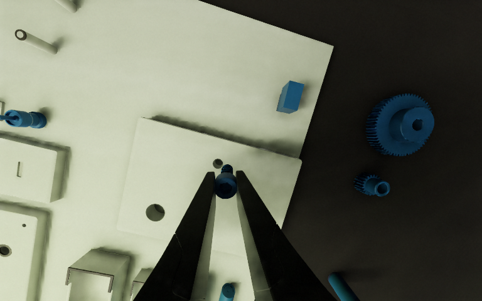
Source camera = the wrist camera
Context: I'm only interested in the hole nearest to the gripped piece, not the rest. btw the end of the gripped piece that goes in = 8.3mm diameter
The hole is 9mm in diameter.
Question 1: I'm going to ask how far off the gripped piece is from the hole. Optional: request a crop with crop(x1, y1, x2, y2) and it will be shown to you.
crop(180, 120, 280, 220)
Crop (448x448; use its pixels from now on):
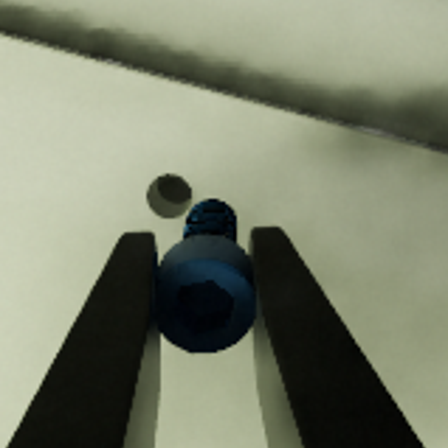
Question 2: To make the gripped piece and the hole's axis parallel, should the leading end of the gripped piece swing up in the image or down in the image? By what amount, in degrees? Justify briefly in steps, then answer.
Leading end at (211, 221)
20 mm back along its center line: (206, 277)
If it were straight, that would be at (204, 257)
The difference has a component of 20.2 px down in the image
At about 7.29 px/mm, that's 20.2 / 7.29 = 2.8 mm
Its rear end leans asin(2.8 / 20) = 8° that way, so its leading end points up in the image
So: 8 deg down
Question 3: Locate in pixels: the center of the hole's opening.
(169, 196)
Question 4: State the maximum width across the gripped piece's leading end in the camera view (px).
51
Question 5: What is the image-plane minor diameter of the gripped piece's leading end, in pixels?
47
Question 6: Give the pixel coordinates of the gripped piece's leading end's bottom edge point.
(212, 245)
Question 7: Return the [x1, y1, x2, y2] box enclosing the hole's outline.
[147, 174, 192, 218]
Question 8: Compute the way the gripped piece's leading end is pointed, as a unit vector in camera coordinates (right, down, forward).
[-0.06, -0.24, 0.97]
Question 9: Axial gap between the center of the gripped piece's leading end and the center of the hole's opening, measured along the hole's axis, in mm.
Unclear from nearly end-on: roughly 14 to 28 mm. A side view would settle it.
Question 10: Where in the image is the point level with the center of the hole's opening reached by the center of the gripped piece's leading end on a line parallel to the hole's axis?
(217, 193)
